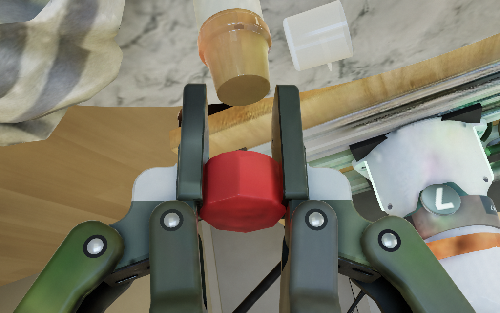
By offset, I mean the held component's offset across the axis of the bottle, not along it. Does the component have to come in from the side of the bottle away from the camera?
No
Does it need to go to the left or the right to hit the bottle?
right
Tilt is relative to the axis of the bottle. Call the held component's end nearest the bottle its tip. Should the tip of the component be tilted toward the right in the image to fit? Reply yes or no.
no
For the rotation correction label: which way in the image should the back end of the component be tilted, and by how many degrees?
Right, 7.7°
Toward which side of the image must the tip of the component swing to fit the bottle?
Left
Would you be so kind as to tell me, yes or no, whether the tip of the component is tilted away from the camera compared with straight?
Yes
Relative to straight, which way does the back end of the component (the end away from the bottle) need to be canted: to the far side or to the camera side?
Far side
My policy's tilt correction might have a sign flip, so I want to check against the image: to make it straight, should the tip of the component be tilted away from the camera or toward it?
The tip should be tilted toward the camera.
